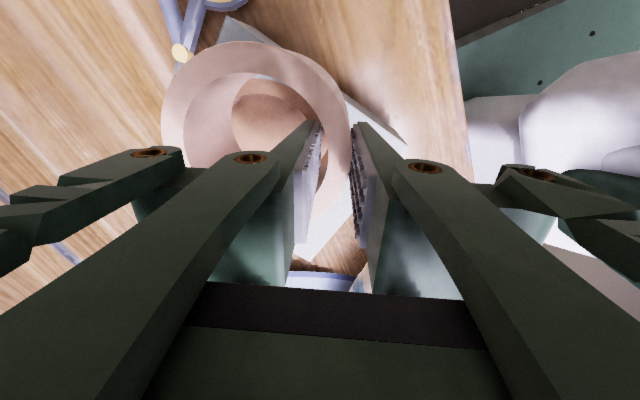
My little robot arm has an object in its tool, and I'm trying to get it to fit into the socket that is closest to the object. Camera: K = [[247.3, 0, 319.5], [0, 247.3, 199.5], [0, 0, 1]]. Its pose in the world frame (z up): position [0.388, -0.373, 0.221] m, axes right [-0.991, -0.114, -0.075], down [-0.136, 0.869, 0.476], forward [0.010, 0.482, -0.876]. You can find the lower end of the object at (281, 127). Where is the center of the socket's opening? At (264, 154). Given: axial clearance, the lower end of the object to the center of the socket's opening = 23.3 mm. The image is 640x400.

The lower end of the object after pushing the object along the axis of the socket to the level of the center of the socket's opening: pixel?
(288, 120)

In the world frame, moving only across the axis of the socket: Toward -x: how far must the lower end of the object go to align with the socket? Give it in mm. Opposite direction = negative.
-17

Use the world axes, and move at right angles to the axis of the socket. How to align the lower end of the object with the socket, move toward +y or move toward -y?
+y

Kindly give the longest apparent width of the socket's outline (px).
118 px

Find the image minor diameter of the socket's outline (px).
103 px

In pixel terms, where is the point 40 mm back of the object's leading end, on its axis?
(262, 147)

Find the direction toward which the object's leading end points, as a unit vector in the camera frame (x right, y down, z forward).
[0.08, -0.48, 0.88]

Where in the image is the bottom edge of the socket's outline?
(269, 203)

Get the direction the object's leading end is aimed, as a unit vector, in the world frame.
[0.00, 0.00, -1.00]

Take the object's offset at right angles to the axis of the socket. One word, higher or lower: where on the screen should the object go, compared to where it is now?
lower

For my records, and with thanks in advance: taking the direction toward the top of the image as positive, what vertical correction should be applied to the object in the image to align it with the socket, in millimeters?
-24 mm

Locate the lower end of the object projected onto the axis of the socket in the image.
(254, 166)

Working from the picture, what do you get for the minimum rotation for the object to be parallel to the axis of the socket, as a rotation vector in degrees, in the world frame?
[0, 0, 0]

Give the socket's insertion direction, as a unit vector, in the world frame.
[0.00, 0.00, -1.00]

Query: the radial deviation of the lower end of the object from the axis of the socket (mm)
31 mm

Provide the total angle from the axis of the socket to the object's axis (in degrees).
0.1°
